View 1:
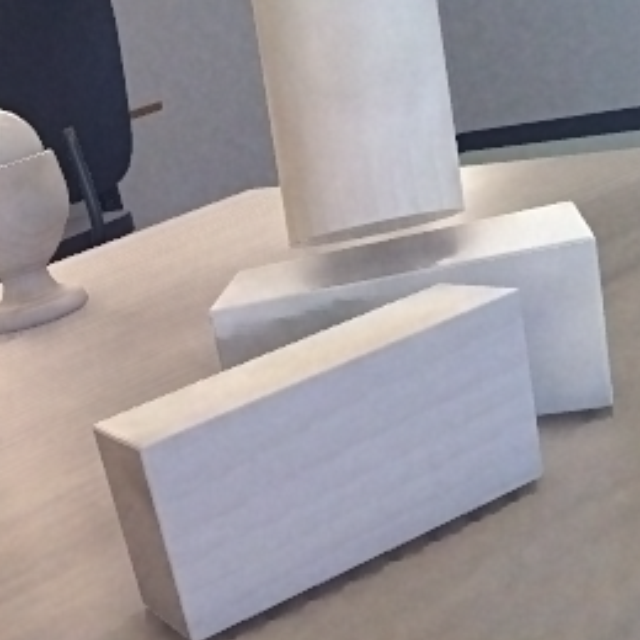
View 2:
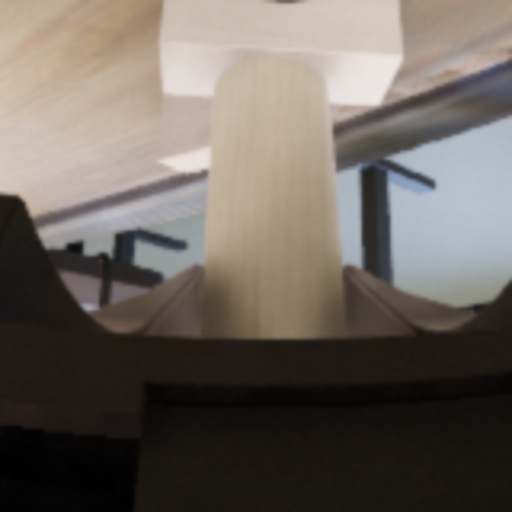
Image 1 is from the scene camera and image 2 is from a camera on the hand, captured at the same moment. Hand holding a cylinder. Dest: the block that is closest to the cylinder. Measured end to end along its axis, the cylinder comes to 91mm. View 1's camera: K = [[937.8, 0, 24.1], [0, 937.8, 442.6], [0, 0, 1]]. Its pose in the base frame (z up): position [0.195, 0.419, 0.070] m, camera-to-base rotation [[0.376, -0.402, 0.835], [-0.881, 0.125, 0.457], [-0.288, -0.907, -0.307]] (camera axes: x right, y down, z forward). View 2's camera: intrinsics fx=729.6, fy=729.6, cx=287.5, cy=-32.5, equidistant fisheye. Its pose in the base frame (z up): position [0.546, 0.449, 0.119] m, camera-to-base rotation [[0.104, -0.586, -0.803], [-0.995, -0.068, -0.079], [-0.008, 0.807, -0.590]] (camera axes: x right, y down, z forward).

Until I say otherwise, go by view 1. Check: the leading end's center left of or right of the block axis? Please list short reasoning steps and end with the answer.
Leading end at [374, 229], block at [388, 255]
Gap along the axis ≈ 5.2 mm
Pushed straight on, it lands at [379, 257]
Its miss has a component of 9.2 px left
Scale that way ≈ 5.94 px/mm
Offset = 9.2 / 5.94 = 1.5 mm
Answer: left

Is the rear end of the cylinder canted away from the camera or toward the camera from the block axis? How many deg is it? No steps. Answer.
away, 15°
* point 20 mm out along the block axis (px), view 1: [369, 144]
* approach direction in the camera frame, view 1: [0.29, 0.91, 0.31]
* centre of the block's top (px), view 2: [277, 78]
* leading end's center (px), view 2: [271, 95]
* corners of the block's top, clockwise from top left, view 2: [157, 42], [405, 57], [380, 107], [162, 95]
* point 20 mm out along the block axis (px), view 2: [276, 148]
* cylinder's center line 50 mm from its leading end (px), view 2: [272, 265]
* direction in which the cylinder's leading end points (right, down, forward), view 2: [-0.02, -0.62, 0.78]
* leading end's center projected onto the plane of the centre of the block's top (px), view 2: [271, 78]
